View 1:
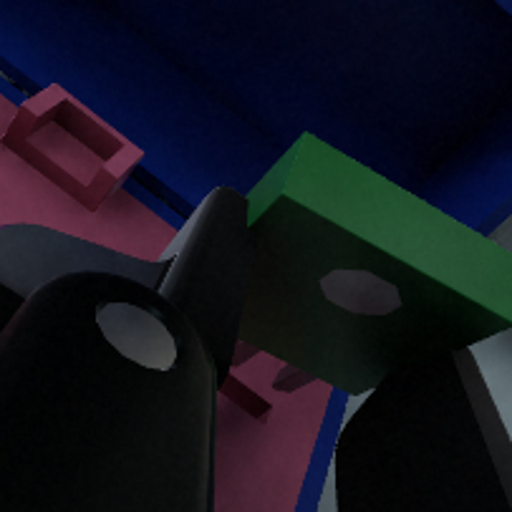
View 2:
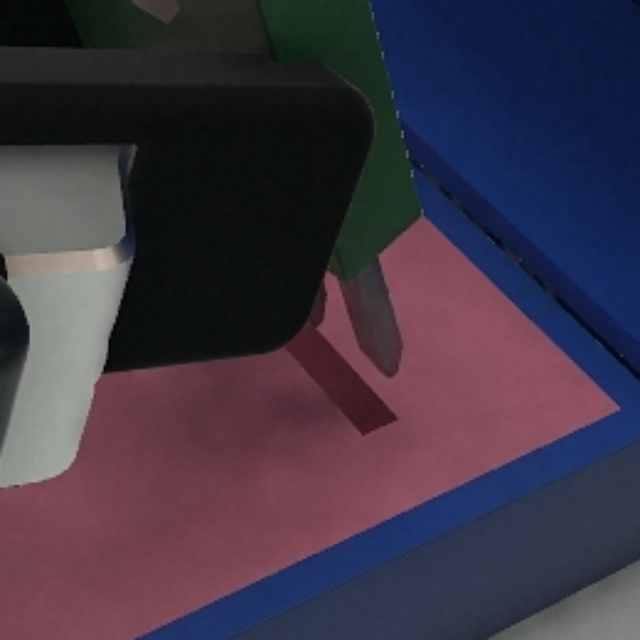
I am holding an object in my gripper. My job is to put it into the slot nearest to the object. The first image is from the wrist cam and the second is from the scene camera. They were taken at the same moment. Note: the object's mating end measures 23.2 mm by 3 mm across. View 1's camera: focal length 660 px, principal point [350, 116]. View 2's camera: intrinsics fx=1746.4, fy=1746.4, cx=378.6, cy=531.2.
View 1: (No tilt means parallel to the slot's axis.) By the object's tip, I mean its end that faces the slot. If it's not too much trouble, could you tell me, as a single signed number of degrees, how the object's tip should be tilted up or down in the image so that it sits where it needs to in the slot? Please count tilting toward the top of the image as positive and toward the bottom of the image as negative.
-3°
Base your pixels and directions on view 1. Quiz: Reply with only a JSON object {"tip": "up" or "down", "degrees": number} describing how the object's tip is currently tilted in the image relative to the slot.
{"tip": "up", "degrees": 3}
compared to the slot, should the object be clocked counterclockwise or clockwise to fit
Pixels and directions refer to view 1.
clockwise
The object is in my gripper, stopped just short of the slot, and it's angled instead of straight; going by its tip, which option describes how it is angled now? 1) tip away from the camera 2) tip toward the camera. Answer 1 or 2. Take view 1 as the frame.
1
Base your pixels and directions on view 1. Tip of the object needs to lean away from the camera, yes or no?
No
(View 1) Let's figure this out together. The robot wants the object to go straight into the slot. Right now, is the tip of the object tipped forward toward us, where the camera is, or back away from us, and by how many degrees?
Back away from us, 15 degrees.
